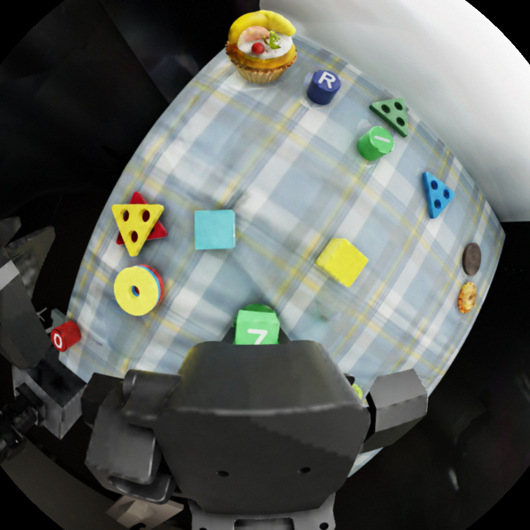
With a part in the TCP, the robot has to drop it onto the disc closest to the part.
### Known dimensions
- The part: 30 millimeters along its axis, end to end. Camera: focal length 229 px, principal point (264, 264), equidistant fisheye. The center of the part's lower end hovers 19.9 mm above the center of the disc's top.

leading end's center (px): (255, 328)
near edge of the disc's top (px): (255, 305)
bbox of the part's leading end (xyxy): [236, 309, 275, 346]
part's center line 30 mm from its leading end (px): (256, 341)
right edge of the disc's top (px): (280, 326)
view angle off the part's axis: 18 deg
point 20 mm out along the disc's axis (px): (257, 337)
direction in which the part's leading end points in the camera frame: [-0.06, -0.04, 1.00]
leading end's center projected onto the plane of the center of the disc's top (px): (254, 320)
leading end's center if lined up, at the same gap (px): (257, 337)
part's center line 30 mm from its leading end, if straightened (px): (256, 344)
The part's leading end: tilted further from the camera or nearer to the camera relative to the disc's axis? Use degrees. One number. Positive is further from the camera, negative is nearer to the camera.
5
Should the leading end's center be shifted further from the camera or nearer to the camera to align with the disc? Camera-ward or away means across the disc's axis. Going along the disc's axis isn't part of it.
further
